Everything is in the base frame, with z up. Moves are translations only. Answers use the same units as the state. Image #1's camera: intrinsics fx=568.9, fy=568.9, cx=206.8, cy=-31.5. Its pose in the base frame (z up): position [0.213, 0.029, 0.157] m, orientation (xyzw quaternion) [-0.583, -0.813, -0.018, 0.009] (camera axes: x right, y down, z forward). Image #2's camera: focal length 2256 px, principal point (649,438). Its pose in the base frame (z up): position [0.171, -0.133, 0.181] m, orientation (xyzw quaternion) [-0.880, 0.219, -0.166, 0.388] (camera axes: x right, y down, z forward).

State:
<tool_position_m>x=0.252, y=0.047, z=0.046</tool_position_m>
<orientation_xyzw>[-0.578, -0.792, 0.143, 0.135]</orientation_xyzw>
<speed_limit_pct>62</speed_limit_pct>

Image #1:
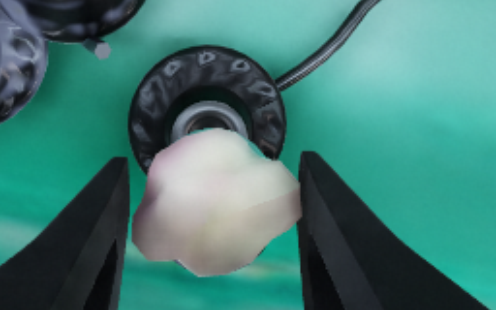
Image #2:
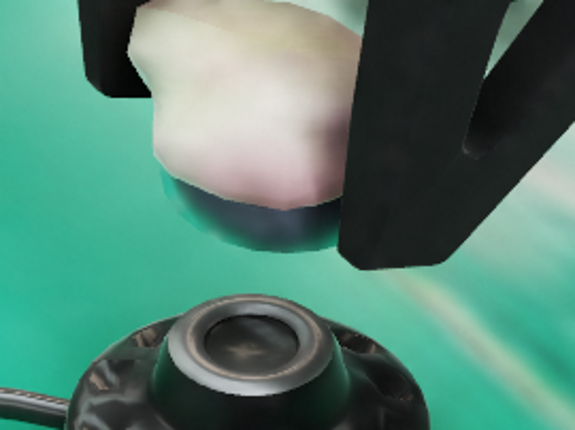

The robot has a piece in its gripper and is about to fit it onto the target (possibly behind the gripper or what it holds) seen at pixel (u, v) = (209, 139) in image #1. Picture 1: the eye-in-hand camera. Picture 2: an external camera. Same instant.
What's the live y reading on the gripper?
0.047 m
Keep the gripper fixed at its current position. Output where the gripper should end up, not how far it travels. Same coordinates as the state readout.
x=0.252, y=0.047, z=0.046
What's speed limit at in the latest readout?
62%
